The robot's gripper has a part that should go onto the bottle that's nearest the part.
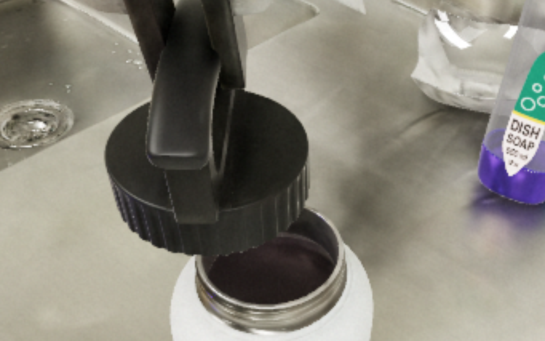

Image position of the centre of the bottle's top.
(271, 248)
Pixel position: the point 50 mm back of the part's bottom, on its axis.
(199, 71)
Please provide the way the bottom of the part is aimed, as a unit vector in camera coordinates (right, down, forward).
[-0.12, 0.68, 0.72]
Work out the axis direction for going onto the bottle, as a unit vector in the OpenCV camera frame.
[-0.13, 0.69, 0.71]
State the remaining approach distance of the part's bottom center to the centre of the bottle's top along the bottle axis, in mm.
31.3 mm
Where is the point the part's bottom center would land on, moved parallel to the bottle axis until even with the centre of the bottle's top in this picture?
(224, 242)
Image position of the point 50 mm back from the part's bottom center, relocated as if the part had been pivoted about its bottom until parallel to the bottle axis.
(200, 70)
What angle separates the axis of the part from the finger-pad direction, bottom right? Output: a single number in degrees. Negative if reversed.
-3
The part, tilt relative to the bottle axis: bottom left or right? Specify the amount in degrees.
0°
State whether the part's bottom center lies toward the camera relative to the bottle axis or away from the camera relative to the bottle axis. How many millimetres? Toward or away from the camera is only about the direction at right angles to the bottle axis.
Away, 6.5 mm
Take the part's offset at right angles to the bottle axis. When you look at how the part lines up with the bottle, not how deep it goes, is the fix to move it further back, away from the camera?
No
